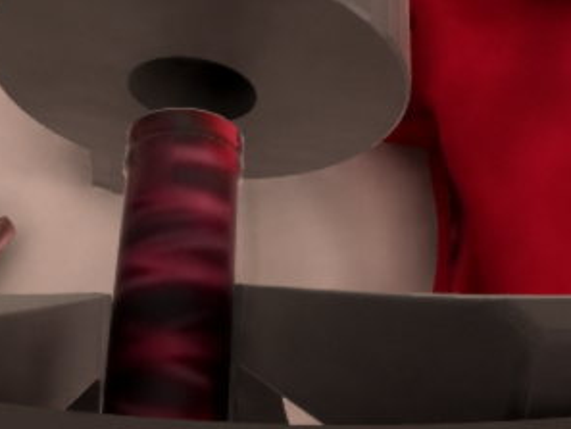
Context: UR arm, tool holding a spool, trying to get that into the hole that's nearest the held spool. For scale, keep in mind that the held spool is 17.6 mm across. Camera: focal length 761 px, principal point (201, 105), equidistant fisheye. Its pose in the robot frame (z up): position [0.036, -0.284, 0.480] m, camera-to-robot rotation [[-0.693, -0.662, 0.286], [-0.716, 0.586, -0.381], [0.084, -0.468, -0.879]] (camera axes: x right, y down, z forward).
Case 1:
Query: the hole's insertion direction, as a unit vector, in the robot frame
[0.62, -0.78, 0.00]

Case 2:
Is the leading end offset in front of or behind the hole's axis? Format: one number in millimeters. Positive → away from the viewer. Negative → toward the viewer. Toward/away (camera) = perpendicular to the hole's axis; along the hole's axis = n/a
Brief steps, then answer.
Leading end at (185, 133), hole at (191, 92)
Gap along the axis ≈ 8.2 mm
Pushed straight in, it lands at (193, 87)
Its miss has a component of 5.1 px toward the viewer
Scale that way ≈ 3.13 px/mm
Offset = 5.1 / 3.13 = 1.6 mm
So: -1.6

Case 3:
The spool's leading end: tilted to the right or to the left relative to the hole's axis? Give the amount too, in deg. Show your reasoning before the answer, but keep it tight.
Leading end at (185, 133)
30 mm back along its center line: (171, 328)
If it were straight, that would be at (156, 328)
The difference has a component of 14.7 px to the right
At about 7.37 px/mm, that's 14.7 / 7.37 = 2.0 mm
Its tail end leans asin(2.0 / 30) = 4° that way, so its leading end points to the left
So: left, 4°

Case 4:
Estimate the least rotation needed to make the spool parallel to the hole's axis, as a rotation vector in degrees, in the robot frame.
[-2, -2, -4]

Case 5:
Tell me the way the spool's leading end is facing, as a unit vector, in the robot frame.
[0.68, -0.74, -0.04]

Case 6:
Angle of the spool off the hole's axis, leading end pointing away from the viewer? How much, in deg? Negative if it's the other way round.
3

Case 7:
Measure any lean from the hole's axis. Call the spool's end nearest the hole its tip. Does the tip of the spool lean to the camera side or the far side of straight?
It leans to the far side, by 3°.
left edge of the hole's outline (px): (127, 82)
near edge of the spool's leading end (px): (190, 104)
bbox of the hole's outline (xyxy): [127, 56, 257, 123]
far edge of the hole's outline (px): (187, 121)
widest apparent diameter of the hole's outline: 131 px
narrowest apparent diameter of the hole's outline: 64 px
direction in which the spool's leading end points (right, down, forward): [0.06, -0.86, 0.51]
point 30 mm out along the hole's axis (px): (164, 275)
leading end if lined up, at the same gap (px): (184, 138)
